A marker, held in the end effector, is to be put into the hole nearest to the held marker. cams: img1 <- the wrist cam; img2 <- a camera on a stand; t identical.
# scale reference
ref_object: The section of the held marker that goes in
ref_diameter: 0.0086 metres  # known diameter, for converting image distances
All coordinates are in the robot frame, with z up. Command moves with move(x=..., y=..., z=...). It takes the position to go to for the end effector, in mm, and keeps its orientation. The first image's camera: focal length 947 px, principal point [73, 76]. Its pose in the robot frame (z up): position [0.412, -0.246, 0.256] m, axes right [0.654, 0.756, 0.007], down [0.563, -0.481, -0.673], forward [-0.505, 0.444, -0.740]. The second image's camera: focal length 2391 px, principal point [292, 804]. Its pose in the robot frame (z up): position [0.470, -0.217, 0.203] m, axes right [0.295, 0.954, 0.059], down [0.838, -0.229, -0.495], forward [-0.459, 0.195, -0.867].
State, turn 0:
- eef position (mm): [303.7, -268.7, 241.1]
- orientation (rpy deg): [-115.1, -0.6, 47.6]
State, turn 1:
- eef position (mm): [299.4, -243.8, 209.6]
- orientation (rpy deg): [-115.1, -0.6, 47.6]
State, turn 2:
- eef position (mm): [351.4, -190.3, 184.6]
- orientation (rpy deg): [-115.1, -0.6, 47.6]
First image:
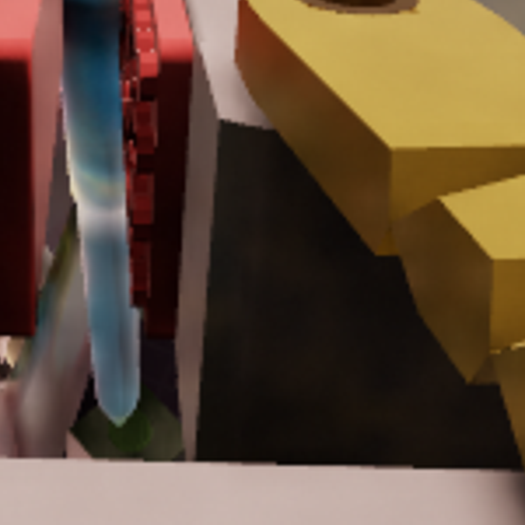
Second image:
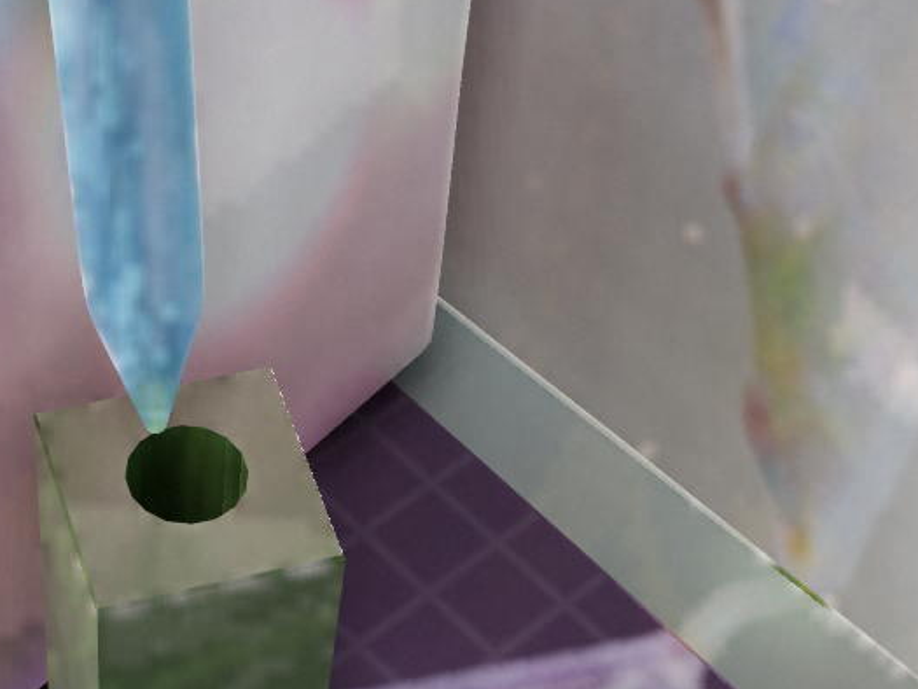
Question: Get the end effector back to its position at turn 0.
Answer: move(x=303.7, y=-268.7, z=241.1)

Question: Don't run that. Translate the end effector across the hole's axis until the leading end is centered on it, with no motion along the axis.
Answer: move(x=352.8, y=-188.1, z=184.6)
